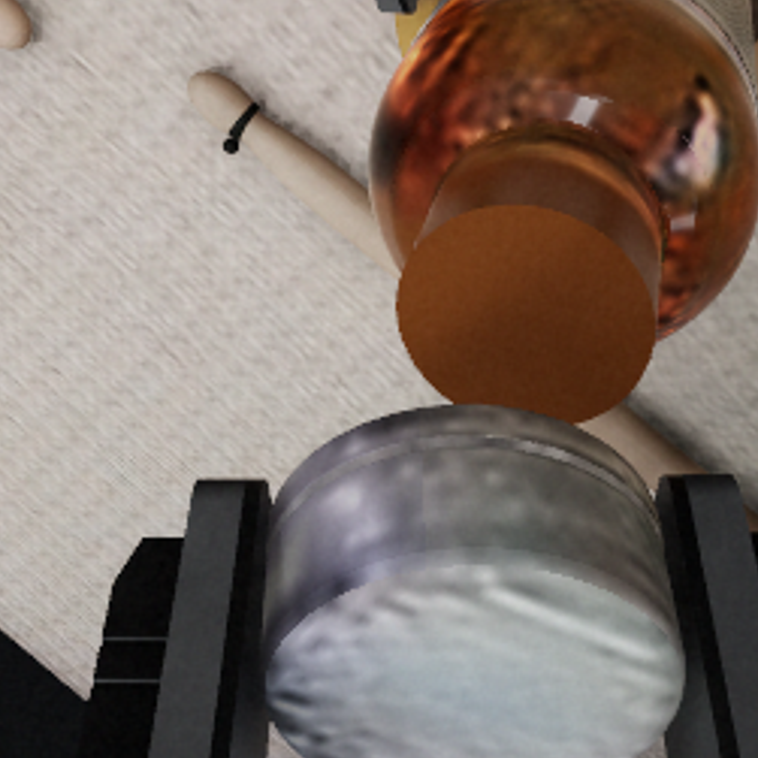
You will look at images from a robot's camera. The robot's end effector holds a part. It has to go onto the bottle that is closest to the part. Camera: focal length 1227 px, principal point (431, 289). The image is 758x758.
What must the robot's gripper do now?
Swing the part's back end 15° left and 5° toward the camera, pivoting on its leading end. Shift the part 1.0 mm left and 3.3 mm toward the camera. Then slide it straight on.
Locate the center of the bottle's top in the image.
(522, 322)
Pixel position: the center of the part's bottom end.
(462, 543)
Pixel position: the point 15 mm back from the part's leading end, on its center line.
(466, 667)
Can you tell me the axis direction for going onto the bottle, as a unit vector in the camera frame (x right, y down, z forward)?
[0.23, -0.50, 0.84]
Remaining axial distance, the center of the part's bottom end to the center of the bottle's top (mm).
38.7 mm
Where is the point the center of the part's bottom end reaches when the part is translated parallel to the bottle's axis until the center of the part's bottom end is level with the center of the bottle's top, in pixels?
(523, 345)
